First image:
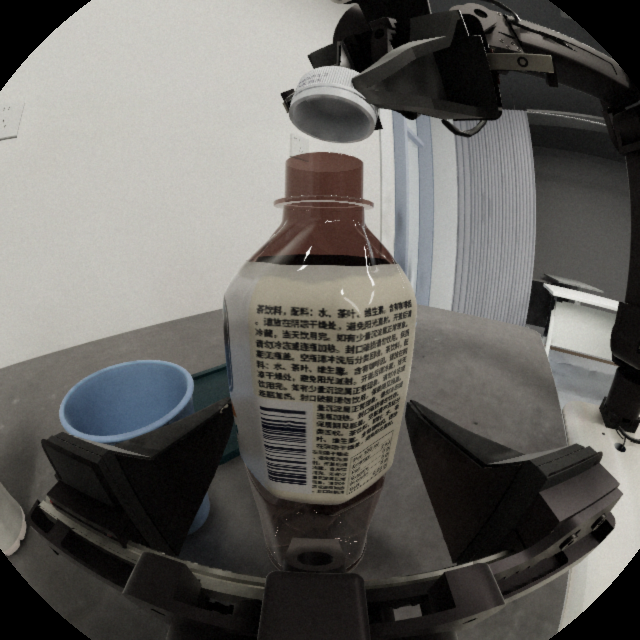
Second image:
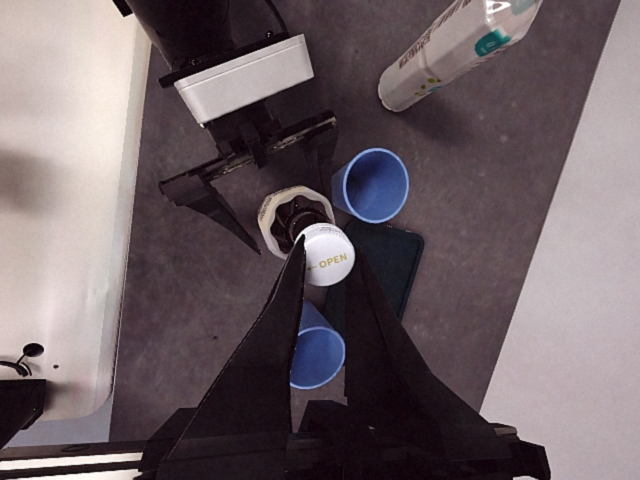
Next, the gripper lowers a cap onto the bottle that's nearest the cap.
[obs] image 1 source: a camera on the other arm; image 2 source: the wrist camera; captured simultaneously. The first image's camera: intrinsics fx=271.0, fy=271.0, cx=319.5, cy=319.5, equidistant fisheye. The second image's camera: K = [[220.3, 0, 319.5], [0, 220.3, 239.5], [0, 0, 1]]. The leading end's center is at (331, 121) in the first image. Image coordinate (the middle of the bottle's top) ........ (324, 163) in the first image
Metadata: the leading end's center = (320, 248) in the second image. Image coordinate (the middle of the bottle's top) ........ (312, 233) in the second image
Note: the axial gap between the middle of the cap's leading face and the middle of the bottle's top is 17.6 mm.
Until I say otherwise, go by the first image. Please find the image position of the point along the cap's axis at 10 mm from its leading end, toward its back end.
(336, 101)

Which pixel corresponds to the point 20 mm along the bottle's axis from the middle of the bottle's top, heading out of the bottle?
(325, 109)

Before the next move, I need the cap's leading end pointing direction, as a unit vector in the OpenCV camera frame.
[-0.20, 0.97, 0.11]

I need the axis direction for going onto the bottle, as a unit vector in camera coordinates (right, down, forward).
[-0.02, 0.96, 0.29]

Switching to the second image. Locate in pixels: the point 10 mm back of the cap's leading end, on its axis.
(324, 257)

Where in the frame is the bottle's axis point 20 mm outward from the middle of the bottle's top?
(321, 238)

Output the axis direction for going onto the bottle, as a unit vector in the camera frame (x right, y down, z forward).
[-0.27, -0.18, 0.95]

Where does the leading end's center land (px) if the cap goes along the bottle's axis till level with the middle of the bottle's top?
(313, 242)

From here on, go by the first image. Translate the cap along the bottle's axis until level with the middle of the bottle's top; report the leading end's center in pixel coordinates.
(330, 167)

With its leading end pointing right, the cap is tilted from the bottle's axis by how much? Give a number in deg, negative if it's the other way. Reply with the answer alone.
-10.3

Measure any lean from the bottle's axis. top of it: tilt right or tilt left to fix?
left

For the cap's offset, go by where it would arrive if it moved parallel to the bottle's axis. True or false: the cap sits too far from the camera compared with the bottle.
True

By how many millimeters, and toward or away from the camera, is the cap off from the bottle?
5.5 mm away from the camera.

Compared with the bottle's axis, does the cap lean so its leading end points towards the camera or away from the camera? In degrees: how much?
10.8° towards

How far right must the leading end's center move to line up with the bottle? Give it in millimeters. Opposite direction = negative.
-1.9

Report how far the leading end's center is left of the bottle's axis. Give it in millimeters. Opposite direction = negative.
-1.9
